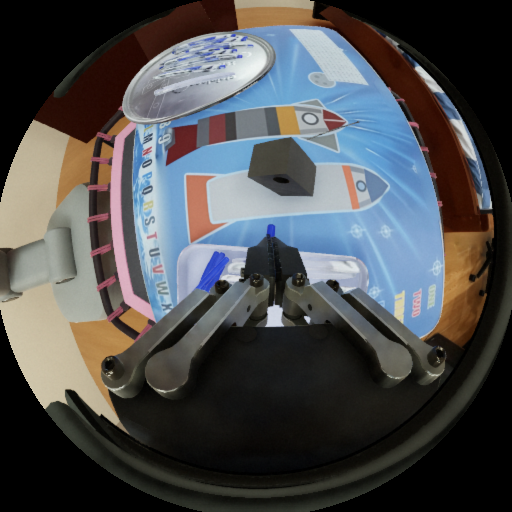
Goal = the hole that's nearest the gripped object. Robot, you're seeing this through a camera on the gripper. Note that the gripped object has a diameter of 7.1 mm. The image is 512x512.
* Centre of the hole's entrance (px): [281, 180]
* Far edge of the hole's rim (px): [280, 183]
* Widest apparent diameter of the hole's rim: 17 px
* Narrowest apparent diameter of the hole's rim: 6 px
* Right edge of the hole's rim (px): [289, 181]
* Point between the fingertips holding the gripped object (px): [269, 239]
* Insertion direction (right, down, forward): [0.17, -0.98, -0.09]
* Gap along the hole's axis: 34.5 mm
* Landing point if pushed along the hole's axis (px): [278, 180]
